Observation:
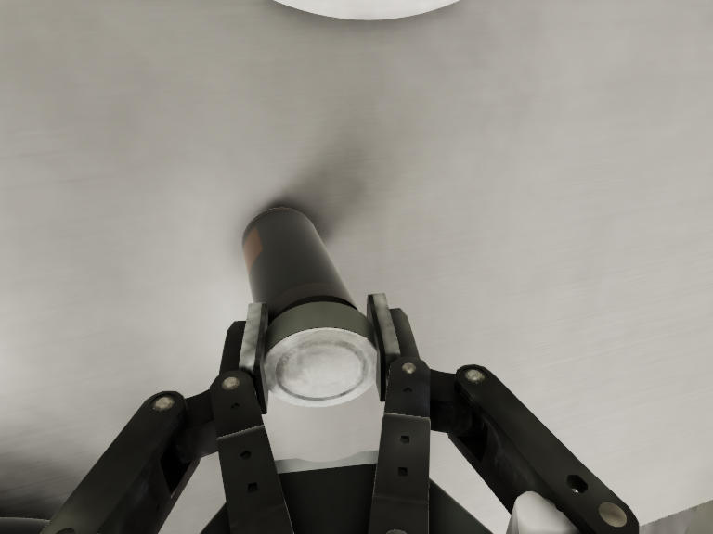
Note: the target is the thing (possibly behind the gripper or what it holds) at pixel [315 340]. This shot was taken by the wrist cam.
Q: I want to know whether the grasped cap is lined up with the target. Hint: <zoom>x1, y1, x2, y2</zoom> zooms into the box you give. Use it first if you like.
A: <zoom>190, 170, 430, 410</zoom>
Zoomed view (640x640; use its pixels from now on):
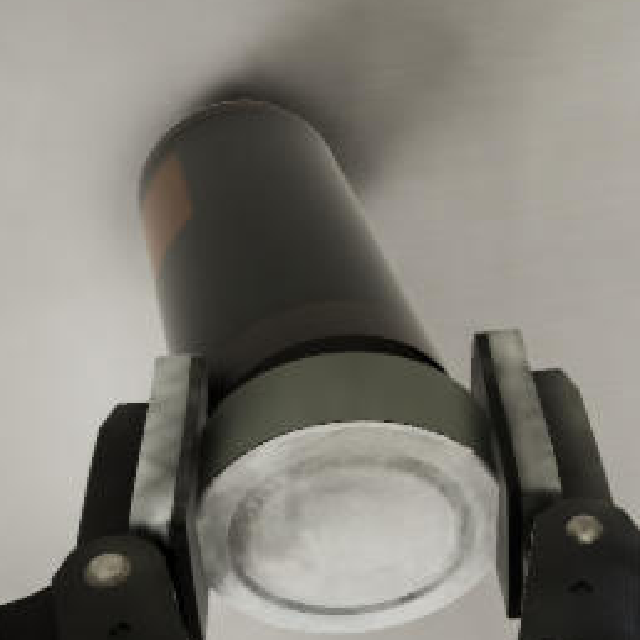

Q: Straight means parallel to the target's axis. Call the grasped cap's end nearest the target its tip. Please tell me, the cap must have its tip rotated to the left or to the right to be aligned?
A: To the left.

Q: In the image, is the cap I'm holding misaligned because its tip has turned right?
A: Yes

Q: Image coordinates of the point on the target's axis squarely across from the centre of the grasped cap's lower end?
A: (351, 498)

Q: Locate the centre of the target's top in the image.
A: (334, 454)

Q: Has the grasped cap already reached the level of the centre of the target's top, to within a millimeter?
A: no

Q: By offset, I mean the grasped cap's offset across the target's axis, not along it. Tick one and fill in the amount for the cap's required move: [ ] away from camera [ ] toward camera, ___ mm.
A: Away from camera, 6 mm

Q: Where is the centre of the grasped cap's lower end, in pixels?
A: (346, 462)

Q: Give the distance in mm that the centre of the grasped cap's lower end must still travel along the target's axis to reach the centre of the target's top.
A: 10 mm

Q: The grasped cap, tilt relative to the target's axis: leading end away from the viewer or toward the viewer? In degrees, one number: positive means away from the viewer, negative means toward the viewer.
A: -7.0

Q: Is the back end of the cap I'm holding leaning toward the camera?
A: No.

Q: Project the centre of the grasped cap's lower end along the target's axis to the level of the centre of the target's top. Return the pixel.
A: (329, 418)

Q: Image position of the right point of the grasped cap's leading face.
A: (492, 429)

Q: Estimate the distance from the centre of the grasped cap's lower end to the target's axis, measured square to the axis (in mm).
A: 6 mm
